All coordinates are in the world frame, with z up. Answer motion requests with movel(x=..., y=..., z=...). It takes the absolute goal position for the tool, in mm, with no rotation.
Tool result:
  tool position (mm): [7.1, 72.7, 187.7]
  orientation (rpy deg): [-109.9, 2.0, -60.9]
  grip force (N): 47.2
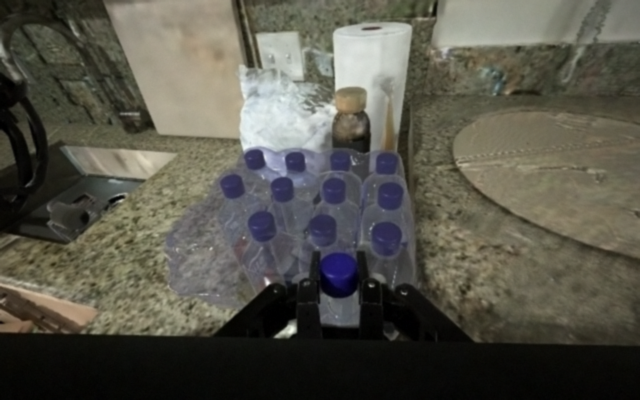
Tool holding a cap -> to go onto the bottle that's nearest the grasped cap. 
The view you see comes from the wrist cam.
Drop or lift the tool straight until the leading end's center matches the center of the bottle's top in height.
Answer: movel(x=7.1, y=72.7, z=179.6)
